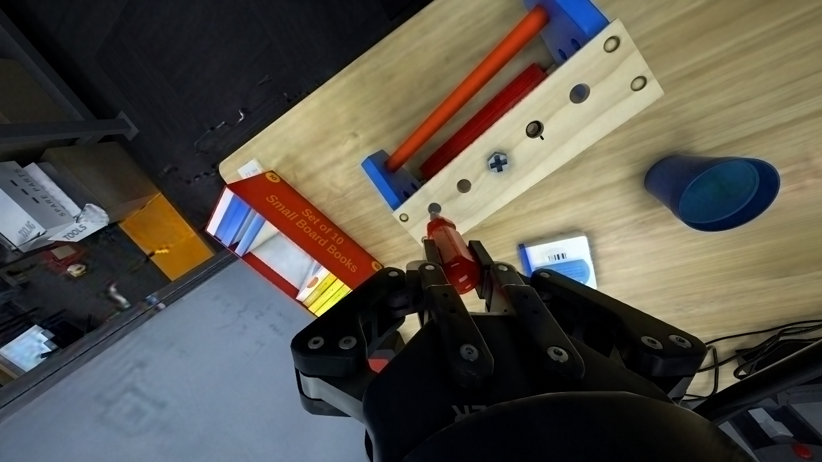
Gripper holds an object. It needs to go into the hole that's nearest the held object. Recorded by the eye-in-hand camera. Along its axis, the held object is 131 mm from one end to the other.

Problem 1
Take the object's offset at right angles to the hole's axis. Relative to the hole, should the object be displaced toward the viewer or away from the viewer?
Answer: Away from the viewer

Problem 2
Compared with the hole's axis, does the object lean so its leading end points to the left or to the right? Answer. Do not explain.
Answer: left

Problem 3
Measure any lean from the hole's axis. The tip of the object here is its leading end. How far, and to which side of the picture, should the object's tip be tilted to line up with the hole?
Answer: 11.7° to the right

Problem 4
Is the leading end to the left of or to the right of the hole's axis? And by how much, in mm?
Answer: right, 0.1 mm

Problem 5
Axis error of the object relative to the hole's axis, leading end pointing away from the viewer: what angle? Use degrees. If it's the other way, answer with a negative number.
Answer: 10.5

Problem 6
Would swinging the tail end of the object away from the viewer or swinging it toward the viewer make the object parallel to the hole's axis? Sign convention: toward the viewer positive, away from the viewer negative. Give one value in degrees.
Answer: -10.5

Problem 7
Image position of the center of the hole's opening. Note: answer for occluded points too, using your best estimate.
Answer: (434,209)

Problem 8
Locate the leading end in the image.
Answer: (433,213)

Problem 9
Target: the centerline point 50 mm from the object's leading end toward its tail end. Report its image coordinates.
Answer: (439,229)

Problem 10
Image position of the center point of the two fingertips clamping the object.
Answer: (450,252)

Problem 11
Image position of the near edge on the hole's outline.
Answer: (436,203)

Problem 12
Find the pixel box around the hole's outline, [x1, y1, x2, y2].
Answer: [427, 202, 441, 215]

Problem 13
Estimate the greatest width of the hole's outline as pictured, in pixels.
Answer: 13 px

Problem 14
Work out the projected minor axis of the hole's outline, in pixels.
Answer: 12 px

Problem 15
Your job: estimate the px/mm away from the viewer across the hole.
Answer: 0.8

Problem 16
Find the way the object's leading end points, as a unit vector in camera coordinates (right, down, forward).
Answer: [-0.03, -0.34, 0.94]

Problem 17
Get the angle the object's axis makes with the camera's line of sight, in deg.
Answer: 17.5 deg

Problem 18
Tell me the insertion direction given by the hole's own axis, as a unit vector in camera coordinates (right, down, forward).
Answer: [0.21, -0.44, 0.87]

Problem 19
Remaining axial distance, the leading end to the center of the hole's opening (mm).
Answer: Can't tell exactly from this far: roughly 1 to 30 mm. A closer look would settle it.

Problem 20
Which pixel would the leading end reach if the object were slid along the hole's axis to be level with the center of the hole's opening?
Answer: (435,207)

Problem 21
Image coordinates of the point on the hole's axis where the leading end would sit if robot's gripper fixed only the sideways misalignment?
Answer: (432,215)
